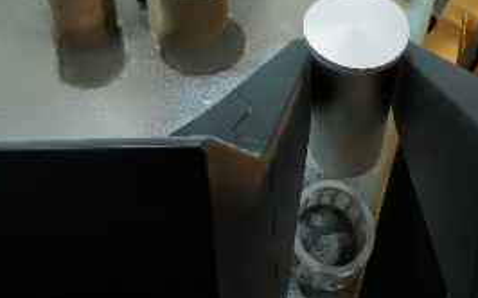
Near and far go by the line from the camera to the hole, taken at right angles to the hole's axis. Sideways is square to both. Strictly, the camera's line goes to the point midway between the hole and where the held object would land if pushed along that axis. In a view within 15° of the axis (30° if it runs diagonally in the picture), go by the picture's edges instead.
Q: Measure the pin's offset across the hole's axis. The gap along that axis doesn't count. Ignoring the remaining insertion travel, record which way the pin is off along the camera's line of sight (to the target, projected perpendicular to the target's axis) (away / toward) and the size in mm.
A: Away, 11 mm
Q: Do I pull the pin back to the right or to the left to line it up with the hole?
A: right
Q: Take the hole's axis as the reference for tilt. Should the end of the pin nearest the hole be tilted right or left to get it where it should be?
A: left
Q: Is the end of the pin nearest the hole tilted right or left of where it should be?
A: right
